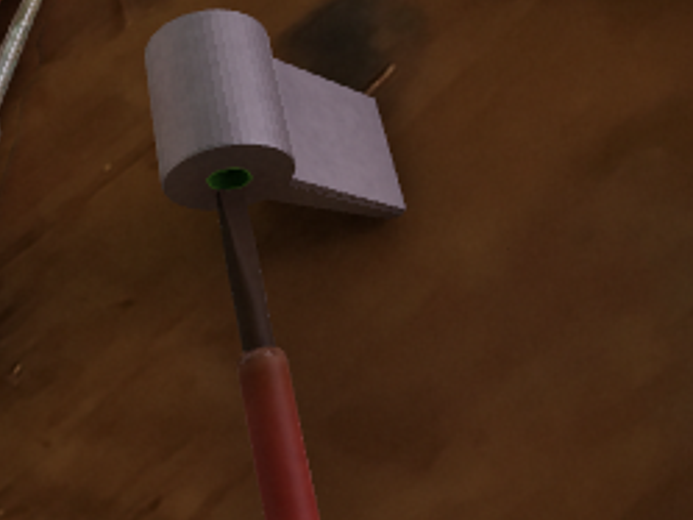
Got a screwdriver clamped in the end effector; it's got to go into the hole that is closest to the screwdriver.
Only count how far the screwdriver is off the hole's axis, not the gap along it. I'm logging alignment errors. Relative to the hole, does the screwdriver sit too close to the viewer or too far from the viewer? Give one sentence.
It sits too far from the viewer.
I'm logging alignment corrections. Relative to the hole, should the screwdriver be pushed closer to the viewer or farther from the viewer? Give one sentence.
It should be pushed closer to the viewer.
